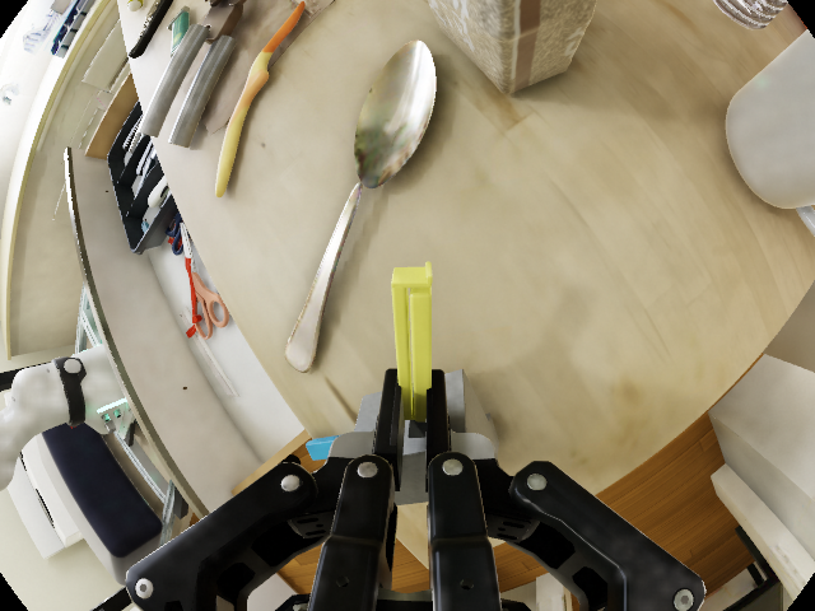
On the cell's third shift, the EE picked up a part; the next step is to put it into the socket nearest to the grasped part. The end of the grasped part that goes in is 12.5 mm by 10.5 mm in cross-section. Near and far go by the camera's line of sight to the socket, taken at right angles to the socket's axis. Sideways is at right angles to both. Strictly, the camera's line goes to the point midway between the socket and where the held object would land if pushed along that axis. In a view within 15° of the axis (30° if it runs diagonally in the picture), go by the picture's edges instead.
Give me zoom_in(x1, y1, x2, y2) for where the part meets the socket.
zoom_in(270, 290, 460, 480)
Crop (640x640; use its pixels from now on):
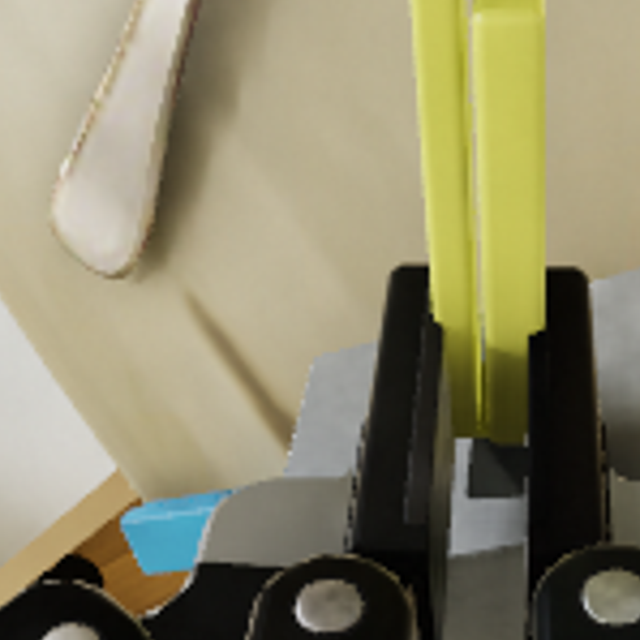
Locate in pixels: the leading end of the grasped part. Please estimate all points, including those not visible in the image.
[493, 411]
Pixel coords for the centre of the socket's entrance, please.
[514, 451]
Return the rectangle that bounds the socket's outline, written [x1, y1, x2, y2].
[465, 399, 561, 499]
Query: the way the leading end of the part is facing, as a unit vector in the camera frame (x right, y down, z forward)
[0.04, 0.87, 0.50]
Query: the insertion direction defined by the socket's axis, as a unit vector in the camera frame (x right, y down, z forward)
[0.43, 0.79, 0.45]
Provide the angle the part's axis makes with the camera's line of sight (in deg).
41.9
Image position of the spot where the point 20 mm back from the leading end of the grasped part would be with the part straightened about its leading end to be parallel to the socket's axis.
[409, 286]
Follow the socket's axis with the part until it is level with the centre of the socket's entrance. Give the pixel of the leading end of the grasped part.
[527, 459]
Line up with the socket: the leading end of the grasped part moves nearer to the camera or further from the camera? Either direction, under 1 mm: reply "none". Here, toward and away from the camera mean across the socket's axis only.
further
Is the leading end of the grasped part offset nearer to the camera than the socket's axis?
yes
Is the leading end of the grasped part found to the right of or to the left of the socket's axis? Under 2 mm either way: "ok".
ok
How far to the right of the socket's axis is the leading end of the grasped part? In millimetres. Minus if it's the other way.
1
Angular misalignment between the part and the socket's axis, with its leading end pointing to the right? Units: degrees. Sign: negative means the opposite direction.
-20.8
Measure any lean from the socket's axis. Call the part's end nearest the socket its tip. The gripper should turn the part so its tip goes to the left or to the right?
So the tip goes to the right.
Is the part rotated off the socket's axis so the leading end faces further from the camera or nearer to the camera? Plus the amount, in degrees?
9.8° further
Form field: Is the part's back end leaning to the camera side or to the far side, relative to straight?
The back end leans 9.8° to the camera side.
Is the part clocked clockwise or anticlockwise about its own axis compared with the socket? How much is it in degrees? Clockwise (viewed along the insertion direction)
3.1° anticlockwise
